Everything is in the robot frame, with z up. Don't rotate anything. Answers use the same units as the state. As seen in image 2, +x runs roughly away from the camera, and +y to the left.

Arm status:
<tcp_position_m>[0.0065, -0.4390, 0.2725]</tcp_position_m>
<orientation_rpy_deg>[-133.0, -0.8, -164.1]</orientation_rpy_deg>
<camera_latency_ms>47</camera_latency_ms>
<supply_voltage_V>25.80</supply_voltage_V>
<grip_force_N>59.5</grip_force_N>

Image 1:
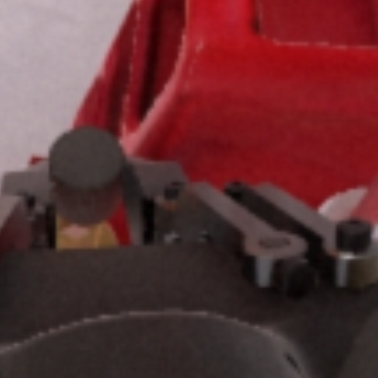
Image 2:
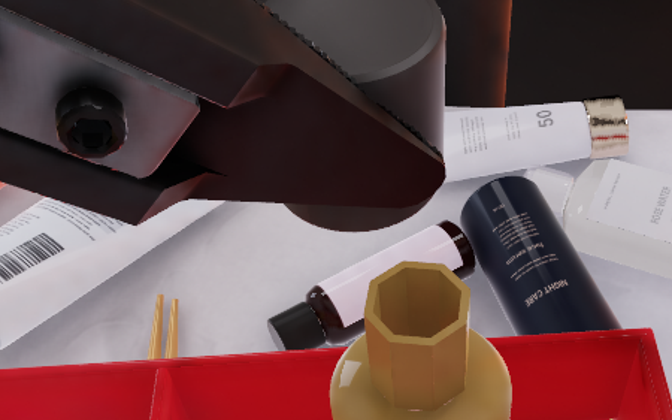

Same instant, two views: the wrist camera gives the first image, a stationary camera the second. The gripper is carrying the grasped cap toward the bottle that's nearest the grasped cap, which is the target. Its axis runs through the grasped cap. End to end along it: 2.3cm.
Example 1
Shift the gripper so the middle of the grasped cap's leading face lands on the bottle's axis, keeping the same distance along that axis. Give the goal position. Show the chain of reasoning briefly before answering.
Now at [0.0065, -0.4390, 0.2725]
Move by [0.0041, -0.0068, 0.0000]
x: 0.0065 + 0.0041 = 0.0106
y: -0.4390 - 0.0068 = -0.4458
z: 0.2725 + 0.0000 = 0.2725
Final answer: [0.0106, -0.4458, 0.2725]

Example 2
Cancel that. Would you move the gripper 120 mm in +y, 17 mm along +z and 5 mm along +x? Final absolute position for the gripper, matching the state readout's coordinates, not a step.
[0.0115, -0.3190, 0.2895]
